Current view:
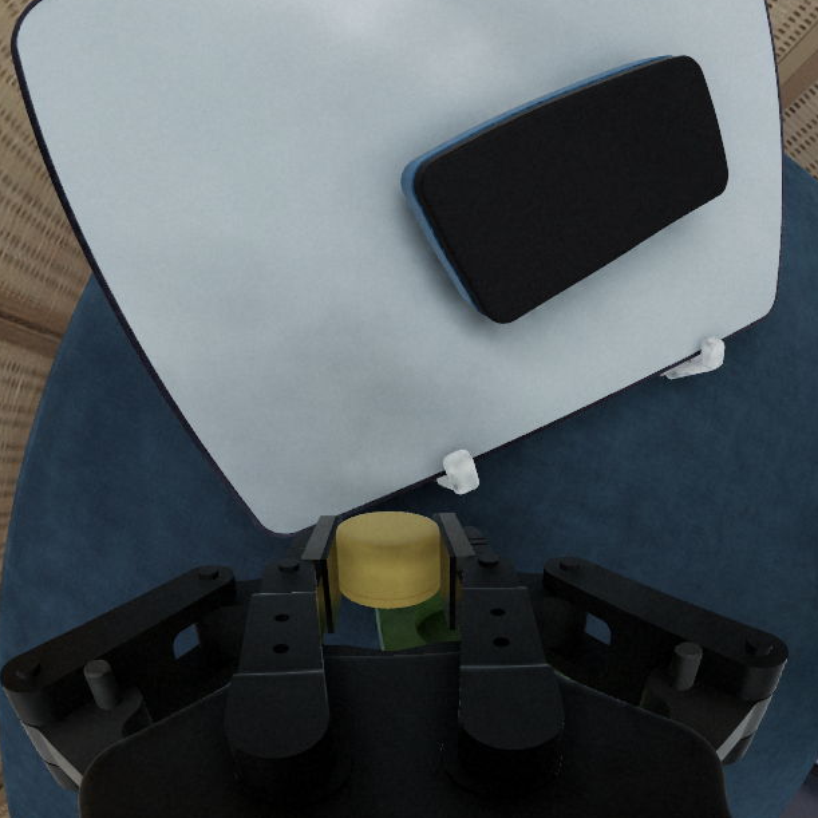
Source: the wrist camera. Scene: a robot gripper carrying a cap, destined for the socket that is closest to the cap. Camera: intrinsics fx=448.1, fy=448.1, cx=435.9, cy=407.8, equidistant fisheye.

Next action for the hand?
Swing the cap's tail end 14 degrees nearer to the camera, pivoting on its leading end. Shift the cap 23.5 mm to the right and 9.3 mm further from the camera. Then slide it straight in.
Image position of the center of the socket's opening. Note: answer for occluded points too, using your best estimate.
(461, 618)
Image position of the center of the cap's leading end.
(389, 583)
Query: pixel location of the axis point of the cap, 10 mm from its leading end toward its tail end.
(388, 553)
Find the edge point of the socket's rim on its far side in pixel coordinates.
(459, 587)
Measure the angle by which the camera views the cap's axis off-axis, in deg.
62
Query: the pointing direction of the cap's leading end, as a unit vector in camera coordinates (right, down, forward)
[0.00, 0.99, 0.10]
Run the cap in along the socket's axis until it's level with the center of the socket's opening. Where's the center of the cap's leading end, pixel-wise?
(393, 636)
